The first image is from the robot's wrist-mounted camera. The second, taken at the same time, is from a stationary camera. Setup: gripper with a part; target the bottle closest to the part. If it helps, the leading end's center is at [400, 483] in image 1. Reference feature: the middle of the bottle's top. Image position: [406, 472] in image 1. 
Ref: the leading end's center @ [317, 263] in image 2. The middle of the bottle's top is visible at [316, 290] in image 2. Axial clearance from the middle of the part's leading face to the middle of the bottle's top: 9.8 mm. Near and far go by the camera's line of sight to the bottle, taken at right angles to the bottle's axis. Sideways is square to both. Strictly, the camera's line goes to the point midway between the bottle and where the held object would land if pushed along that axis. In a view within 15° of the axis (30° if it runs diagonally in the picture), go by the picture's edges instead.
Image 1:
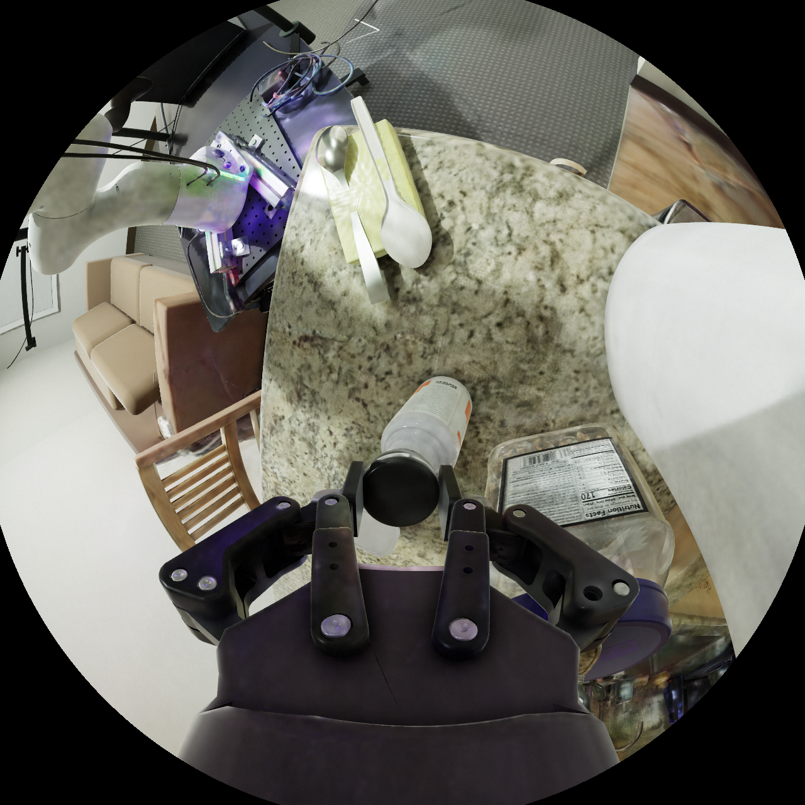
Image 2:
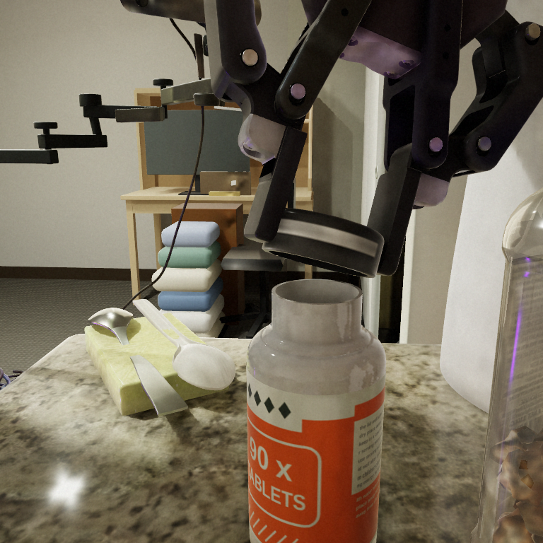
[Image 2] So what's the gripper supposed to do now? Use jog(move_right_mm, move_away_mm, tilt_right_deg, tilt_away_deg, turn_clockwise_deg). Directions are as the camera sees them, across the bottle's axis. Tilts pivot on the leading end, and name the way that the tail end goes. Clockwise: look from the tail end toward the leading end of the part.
jog(-0.2, 0.5, -13, -17, 0)
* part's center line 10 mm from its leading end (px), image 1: [399, 492]
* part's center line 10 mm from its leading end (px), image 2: [324, 235]
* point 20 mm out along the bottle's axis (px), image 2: [317, 234]
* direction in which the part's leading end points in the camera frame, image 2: [-0.25, 0.97, -0.03]
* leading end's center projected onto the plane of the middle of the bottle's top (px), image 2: [317, 291]
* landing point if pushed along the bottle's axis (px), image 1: [406, 472]
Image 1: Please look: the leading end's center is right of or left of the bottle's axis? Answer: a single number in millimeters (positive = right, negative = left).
0.2
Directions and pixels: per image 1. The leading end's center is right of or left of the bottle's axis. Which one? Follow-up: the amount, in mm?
right, 0.2 mm
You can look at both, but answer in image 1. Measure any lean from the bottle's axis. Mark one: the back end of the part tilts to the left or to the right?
right
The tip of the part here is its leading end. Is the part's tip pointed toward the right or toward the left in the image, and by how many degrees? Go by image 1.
Toward the left, 12°
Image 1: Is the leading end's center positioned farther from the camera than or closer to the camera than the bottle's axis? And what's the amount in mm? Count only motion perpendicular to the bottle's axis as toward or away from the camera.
farther, 0.5 mm
